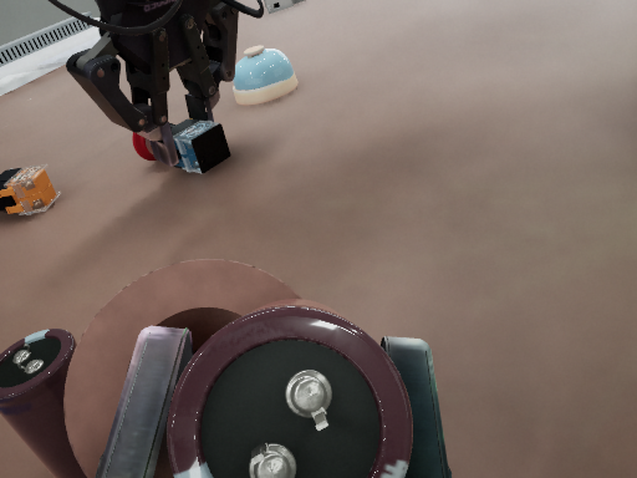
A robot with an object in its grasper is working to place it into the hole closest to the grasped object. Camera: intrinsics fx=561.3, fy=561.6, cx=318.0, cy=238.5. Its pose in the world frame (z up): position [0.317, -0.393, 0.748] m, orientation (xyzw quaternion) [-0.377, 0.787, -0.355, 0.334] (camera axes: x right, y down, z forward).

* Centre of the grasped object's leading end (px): (294, 374)
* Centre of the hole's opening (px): (202, 377)
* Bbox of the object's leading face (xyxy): [219, 299, 369, 451]
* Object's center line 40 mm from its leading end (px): (291, 421)
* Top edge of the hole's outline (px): (208, 307)
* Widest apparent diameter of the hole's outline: 157 px
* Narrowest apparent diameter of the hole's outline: 145 px
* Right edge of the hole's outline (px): (277, 379)
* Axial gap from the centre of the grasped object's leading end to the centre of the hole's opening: 8.5 mm
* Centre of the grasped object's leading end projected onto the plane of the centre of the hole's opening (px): (293, 384)
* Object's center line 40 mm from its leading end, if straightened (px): (304, 302)
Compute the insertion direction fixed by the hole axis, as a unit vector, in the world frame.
[0.57, 0.00, -0.82]
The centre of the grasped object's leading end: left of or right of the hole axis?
Right
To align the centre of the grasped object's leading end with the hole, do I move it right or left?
Left
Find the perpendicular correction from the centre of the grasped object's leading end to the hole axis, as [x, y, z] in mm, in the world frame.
[9.5, 15.7, 6.7]
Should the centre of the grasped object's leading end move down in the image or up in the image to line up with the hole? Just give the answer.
Up
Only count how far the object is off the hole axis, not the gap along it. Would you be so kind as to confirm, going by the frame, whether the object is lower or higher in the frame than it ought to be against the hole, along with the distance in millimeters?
Lower, 1.0 mm
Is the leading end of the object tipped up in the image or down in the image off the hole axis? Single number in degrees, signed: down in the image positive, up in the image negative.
-23
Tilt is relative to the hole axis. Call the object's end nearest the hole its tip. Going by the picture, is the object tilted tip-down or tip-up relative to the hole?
tip-up
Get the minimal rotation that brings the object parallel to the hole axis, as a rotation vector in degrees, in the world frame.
[12, 18, 8]
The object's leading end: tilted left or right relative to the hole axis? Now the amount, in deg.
Right, 2°
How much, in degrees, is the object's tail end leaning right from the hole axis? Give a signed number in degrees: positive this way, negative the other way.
-2
